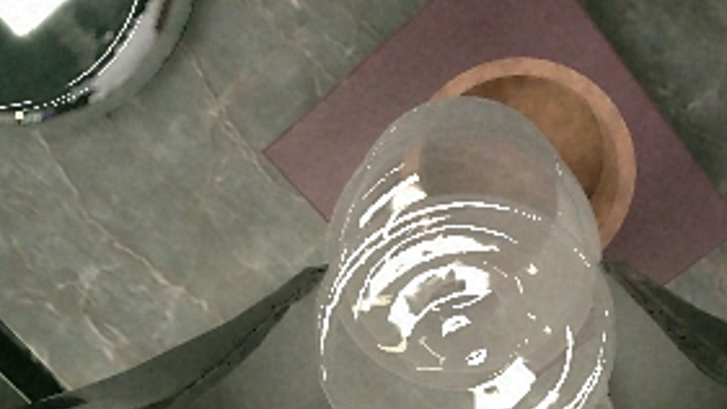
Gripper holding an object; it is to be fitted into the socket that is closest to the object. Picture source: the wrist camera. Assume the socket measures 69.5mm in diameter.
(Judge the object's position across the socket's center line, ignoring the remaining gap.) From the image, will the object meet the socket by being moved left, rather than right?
No

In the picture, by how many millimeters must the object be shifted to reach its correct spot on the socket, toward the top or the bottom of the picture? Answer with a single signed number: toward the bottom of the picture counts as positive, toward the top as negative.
-4.6 mm

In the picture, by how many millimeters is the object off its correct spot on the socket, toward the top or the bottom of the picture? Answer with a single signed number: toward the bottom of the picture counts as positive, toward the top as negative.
+4.6 mm
